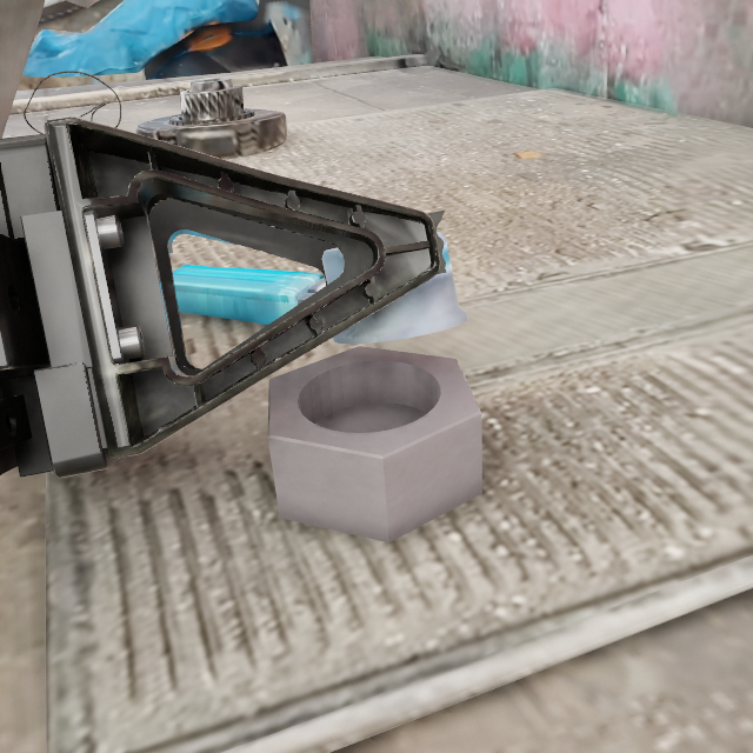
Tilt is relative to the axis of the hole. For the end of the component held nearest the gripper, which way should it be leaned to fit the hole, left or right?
right

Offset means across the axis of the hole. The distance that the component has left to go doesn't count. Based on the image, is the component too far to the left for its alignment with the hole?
No

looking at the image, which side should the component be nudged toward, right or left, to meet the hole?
left

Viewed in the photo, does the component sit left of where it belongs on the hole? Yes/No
No

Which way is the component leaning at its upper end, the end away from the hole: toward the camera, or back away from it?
Back away from it

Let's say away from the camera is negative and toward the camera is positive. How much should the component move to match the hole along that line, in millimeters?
+7 mm
